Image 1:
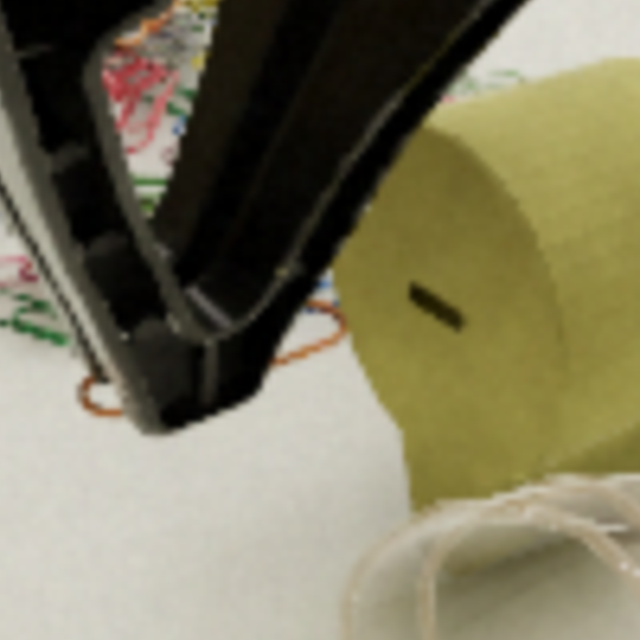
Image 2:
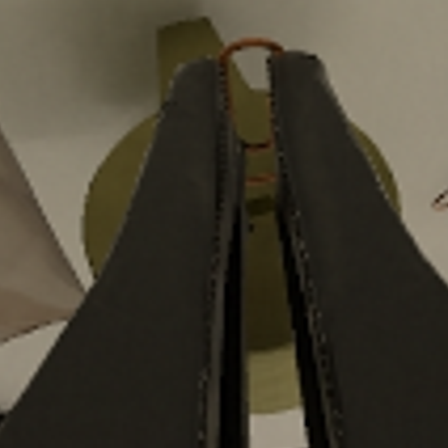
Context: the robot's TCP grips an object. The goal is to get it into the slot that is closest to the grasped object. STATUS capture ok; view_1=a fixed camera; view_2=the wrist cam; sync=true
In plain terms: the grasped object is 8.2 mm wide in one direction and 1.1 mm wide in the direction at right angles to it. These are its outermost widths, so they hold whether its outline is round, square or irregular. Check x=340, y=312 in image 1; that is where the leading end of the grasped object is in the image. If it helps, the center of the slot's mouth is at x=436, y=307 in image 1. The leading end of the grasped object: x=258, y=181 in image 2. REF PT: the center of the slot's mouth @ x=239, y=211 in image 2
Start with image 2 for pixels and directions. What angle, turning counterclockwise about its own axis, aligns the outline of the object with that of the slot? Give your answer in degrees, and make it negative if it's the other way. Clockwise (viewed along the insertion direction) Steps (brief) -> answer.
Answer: Across its leading end, its midline runs from x=233, y=183 to x=283, y=179
Matched to the slot, that would run from x=234, y=187 to x=282, y=175
So it's rolled about 11° clockwise
Answer: +11

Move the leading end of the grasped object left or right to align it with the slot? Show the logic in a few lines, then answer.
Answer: Leading end at x=258, y=181, slot at x=239, y=211
Gap along the axis ≈ 11.0 mm
Pushed straight in, it lands at x=263, y=219
Its miss has a component of 22.0 px right
Scale that way ≈ 7.58 px/mm
Offset = 22.0 / 7.58 = 2.9 mm
Answer: left

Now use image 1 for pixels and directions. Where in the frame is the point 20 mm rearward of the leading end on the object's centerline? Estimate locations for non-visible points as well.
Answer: x=181, y=371

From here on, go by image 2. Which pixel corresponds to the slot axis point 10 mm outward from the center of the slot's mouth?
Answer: x=234, y=177

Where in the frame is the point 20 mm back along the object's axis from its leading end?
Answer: x=250, y=99

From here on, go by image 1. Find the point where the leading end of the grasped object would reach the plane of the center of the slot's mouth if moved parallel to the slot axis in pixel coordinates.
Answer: x=422, y=281

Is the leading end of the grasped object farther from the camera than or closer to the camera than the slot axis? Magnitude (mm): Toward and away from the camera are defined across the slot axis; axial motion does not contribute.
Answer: 0.9 mm farther

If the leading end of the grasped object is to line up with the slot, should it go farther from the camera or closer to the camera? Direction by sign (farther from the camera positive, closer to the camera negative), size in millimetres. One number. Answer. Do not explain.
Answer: -0.9
